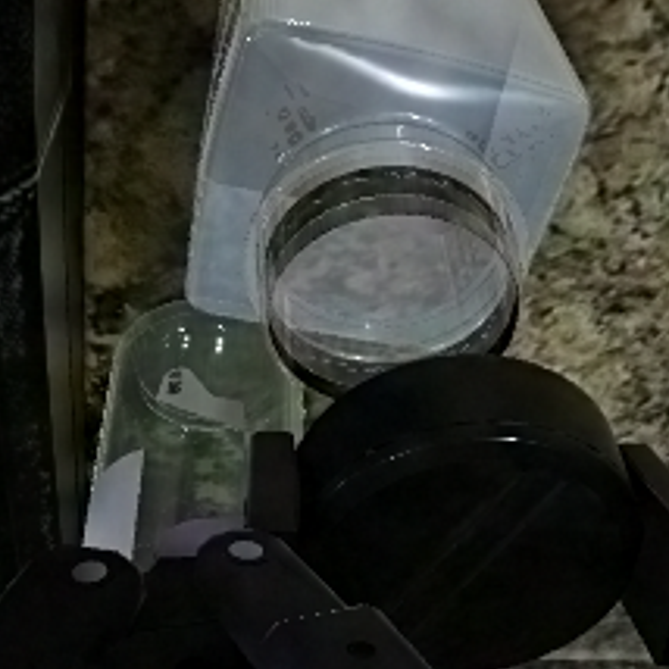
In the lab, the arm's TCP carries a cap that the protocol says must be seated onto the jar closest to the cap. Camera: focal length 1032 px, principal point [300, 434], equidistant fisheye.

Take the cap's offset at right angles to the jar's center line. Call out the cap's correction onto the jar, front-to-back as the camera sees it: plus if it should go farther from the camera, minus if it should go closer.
-8 mm
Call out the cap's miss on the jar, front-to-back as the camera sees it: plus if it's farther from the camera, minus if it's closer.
+8 mm
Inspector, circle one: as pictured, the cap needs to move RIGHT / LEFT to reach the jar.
Left
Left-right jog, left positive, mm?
6 mm
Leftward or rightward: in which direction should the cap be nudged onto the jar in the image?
Leftward
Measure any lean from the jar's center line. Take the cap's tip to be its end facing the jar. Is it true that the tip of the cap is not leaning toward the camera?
Yes
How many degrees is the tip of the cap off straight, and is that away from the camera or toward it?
6°, away from the camera
